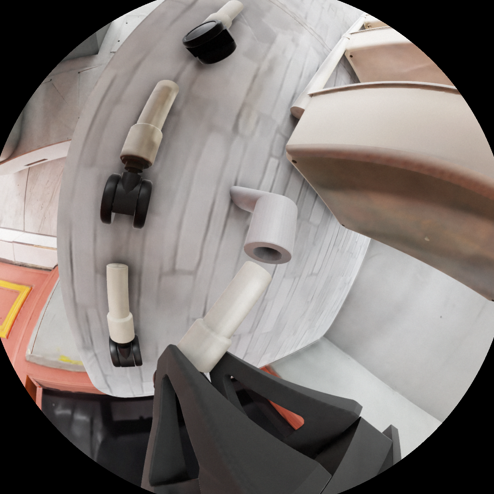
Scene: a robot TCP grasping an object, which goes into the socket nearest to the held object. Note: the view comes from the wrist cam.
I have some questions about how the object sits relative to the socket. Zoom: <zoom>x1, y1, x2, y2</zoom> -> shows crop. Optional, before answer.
<zoom>140, 190, 340, 390</zoom>
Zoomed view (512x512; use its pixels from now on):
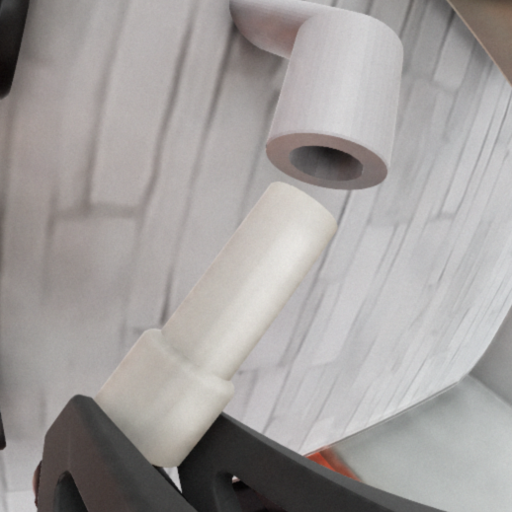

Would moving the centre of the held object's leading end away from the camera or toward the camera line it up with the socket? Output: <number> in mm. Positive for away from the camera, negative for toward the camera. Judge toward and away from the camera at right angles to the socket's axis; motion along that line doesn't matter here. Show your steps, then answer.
Leading end at [305, 205], socket at [326, 164]
Gap along the axis ≈ 11.7 mm
Pushed straight in, it lands at [317, 152]
Its miss has a component of 9.5 px toward the camera
Scale that way ≈ 2.03 px/mm
Offset = 9.5 / 2.03 = 4.7 mm
So: 4.7

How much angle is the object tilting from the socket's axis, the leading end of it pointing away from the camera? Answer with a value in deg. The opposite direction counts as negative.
-3

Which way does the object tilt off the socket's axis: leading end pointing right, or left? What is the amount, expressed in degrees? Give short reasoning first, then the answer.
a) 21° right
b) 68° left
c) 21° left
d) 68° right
Leading end at [305, 205]
50 mm back along its center line: [151, 412]
If it were straight, that would be at [241, 459]
The difference has a component of 100.9 px left
At about 5.52 px/mm, that's 100.9 / 5.52 = 18.3 mm
Its back end leans asin(18.3 / 50) = 21° that way, so its leading end points right
So: a

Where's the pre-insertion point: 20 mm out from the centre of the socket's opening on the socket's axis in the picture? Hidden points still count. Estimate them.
[306, 253]
